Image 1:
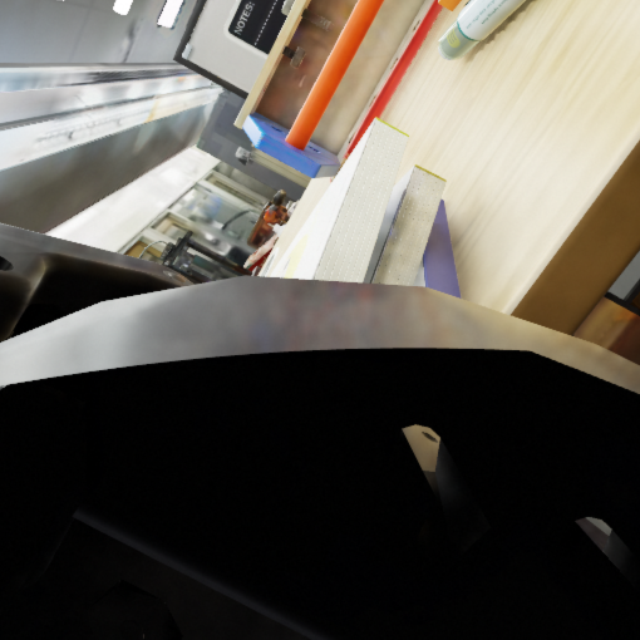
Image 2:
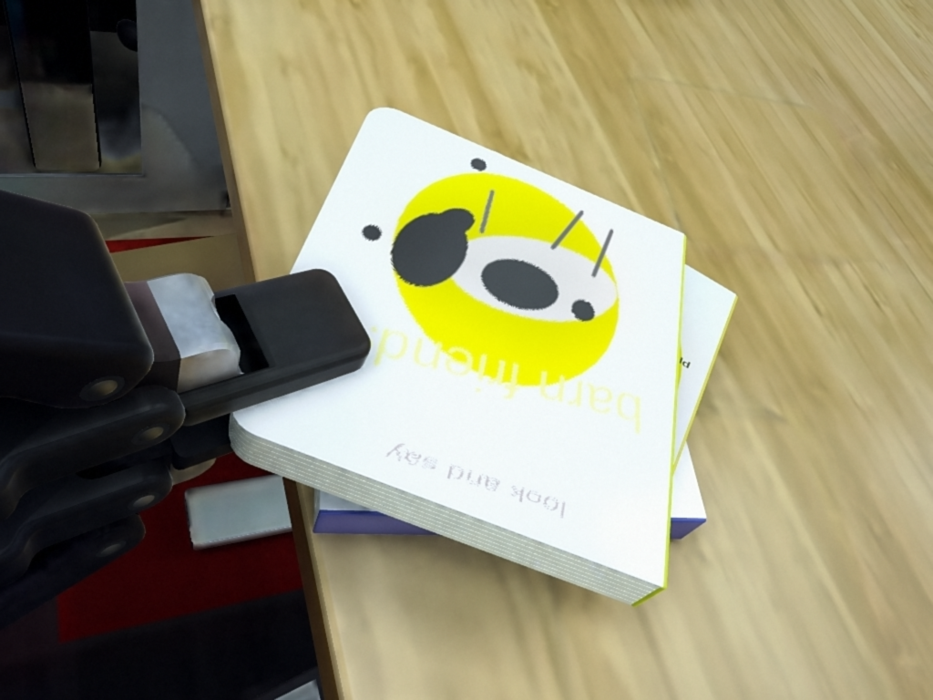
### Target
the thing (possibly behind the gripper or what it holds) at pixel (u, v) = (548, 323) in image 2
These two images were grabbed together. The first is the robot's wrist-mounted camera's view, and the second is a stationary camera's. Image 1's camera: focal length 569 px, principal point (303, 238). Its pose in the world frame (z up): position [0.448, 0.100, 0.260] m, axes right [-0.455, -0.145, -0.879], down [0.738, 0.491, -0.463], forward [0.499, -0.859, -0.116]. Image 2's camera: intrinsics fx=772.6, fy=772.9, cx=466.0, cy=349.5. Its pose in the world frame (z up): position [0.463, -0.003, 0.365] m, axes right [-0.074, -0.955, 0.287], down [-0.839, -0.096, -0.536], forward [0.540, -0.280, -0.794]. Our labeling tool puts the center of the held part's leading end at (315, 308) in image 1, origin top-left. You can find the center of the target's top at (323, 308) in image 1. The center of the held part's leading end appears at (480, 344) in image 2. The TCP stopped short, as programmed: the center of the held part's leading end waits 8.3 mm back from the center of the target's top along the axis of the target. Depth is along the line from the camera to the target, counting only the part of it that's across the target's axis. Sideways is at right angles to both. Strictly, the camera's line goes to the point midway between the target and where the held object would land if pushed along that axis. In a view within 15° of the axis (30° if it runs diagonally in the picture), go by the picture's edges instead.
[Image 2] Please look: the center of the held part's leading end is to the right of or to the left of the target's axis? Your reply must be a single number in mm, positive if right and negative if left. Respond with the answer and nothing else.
-11.5
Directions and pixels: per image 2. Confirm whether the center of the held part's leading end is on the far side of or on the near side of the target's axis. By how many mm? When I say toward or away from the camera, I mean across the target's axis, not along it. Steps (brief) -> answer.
Image 2: leading end at (480, 344), target at (548, 323)
Image 1: leading end at (315, 308), target at (323, 308)
Let g be the gap along the axis, d the offset away from image 2's camera, and s the offset to the right in image 2
s ≈ -11.5 mm
In image 2 it looks -12.8 mm out along the axis: 0.67 g + 0.74 d + 0.03 s = -12.8
In image 1 it looks 2.6 mm out along the axis: 0.98 g + 0.19 d + 0.08 s = 2.6
Solving: g = 8.3 mm, d = -24.4 mm
=> 24.4 mm to the near side
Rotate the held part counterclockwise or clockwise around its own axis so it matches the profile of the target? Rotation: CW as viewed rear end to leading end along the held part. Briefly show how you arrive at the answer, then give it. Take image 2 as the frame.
Across its leading end, its midline runs from (300, 276) to (649, 408)
Matched to the target, that would run from (322, 244) to (640, 445)
So it's rolled about 15° counterclockwise
=> clockwise
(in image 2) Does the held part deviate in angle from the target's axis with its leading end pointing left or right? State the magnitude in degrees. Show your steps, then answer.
Leading end at (480, 344)
10 mm back along its center line: (494, 320)
If it were straight, that would be at (493, 320)
The difference has a component of 0.9 px right
At about 4.45 px/mm, that's 0.9 / 4.45 = 0.2 mm
Its rear end leans asin(0.2 / 10) = 1° that way, so its leading end points left
=> 1 degree left
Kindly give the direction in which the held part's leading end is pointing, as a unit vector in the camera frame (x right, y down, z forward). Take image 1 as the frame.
[0.87, 0.48, 0.10]
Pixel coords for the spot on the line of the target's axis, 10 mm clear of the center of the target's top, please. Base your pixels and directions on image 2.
(562, 300)
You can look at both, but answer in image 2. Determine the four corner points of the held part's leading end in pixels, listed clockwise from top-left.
(363, 143), (661, 264), (633, 608), (211, 464)
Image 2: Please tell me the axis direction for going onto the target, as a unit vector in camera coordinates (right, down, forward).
[-0.29, 0.54, 0.79]
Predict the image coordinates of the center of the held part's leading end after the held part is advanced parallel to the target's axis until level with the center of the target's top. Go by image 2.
(470, 363)
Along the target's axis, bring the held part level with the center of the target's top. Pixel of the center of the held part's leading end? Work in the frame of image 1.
(336, 319)
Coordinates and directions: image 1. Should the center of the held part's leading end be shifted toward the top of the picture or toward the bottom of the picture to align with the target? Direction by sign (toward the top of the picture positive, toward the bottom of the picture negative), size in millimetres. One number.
+1.2
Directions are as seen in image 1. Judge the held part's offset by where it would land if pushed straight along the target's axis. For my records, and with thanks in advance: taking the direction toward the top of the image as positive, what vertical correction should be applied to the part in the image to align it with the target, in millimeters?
+1.2 mm
